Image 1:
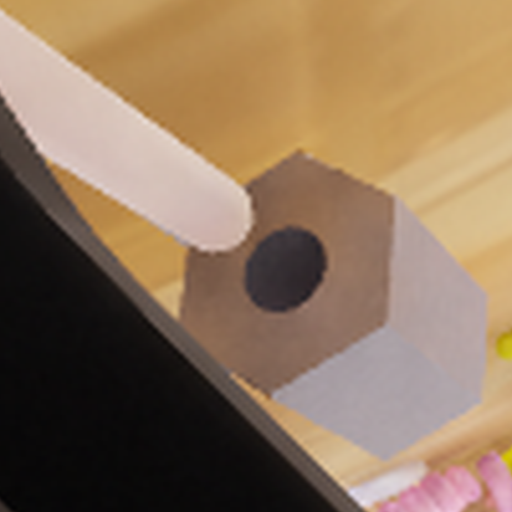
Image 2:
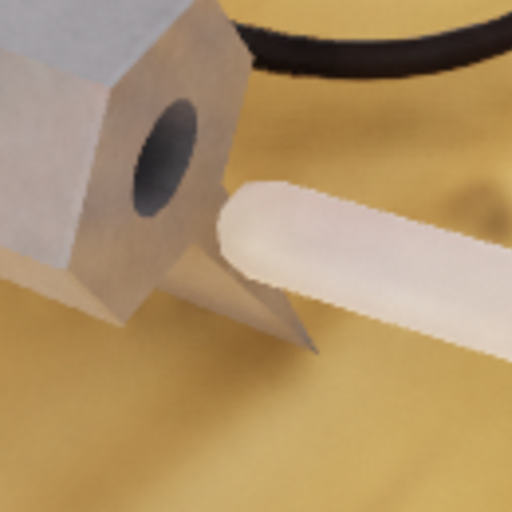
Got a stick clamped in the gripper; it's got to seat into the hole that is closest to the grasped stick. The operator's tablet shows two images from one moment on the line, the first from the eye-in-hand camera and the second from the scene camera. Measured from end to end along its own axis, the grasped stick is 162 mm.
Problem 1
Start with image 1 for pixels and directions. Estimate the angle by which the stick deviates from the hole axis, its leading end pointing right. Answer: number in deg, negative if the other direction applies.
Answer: -1
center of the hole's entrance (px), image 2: (165,158)
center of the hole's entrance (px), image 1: (284,269)
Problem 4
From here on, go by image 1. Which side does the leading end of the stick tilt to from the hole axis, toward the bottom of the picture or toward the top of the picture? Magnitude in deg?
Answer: up, 4°
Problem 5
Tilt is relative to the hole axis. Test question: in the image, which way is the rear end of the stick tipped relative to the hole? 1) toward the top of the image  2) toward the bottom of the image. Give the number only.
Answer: 2
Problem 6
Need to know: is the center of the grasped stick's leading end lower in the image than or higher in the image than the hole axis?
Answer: higher
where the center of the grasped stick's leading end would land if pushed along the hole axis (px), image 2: (183,200)
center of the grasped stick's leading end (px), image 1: (229,224)
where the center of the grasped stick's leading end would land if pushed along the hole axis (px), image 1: (243,235)
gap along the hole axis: 3.9 mm
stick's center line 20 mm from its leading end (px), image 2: (462,292)
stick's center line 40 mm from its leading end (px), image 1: (45,97)
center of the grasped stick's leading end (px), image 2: (226,217)
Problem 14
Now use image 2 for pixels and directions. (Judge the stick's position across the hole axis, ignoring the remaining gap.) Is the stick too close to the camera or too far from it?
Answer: Too far
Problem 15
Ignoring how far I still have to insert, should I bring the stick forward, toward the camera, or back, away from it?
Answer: I should bring it forward.
